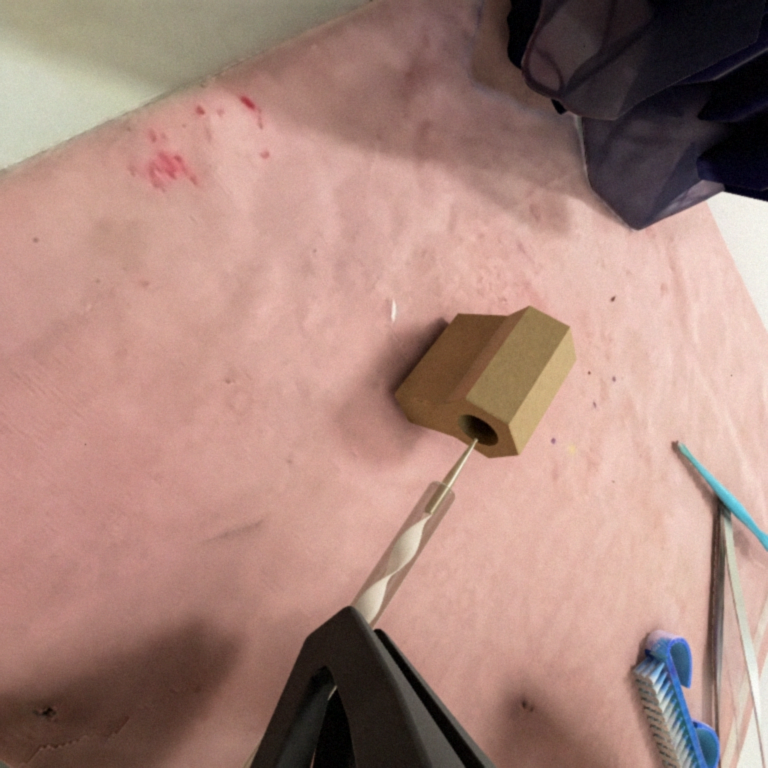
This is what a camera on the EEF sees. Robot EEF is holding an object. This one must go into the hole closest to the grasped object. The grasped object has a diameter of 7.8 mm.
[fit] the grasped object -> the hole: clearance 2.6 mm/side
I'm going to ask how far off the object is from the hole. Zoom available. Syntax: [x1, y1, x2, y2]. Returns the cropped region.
[410, 400, 570, 560]
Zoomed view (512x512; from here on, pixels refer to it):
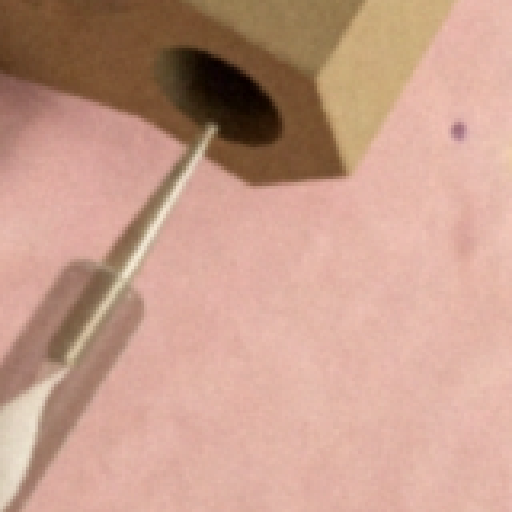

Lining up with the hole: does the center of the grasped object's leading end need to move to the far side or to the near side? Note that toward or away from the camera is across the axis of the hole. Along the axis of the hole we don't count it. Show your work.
Leading end at (213, 123), hole at (216, 97)
Gap along the axis ≈ 4.9 mm
Pushed straight in, it lands at (241, 80)
Its miss has a component of 27.2 px to the near side
Scale that way ≈ 5.48 px/mm
Offset = 27.2 / 5.48 = 5.0 mm
Final answer: far side

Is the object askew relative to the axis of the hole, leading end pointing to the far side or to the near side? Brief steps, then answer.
If it were straight, the object would be seen about 62° from end-on
It's seen about 68° from end-on
Its back end leans 68 - 62 = 6° to the far side, so its leading end points to the near side
Final answer: near side
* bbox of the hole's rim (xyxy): [152, 46, 282, 146]
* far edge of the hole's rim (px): (198, 125)
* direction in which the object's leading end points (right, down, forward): [0.57, -0.74, 0.36]
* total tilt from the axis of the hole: 6°
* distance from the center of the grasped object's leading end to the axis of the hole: 5.1 mm
